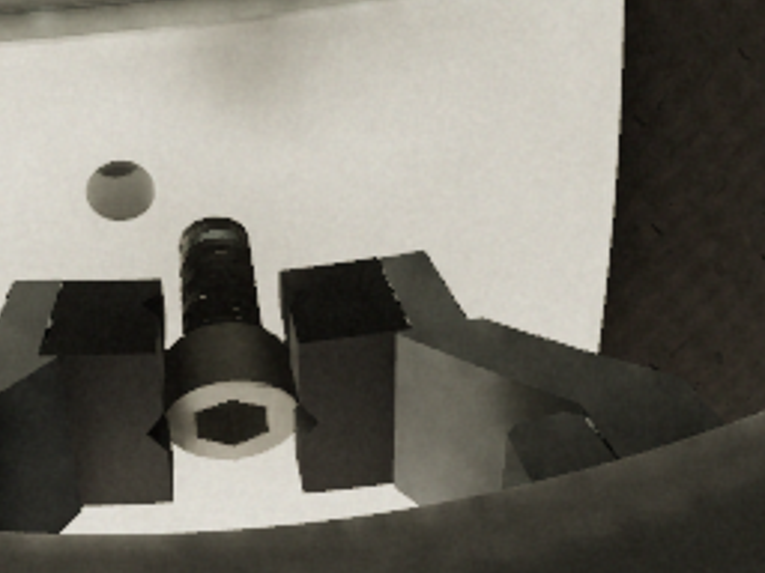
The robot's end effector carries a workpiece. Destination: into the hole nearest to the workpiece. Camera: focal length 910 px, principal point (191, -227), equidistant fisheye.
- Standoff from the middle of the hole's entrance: 16.2 mm
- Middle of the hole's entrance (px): (121, 191)
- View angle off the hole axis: 27°
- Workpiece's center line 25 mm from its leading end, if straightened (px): (255, 363)
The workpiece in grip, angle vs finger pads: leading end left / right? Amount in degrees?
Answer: Left, 1°
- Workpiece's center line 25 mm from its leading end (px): (229, 398)
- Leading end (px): (213, 239)
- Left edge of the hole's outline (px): (87, 198)
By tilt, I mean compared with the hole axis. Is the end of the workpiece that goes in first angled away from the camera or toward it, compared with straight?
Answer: toward
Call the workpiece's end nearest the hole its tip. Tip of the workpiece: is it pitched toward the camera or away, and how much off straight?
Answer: Toward, 9°
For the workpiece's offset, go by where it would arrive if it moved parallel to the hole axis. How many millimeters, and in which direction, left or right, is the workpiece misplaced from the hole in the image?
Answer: 9.7 mm, right
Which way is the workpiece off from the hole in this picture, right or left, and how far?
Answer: Right, 9.7 mm
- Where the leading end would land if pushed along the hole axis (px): (194, 182)
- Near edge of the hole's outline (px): (113, 162)
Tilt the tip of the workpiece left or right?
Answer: Left
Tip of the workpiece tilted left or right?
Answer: Right
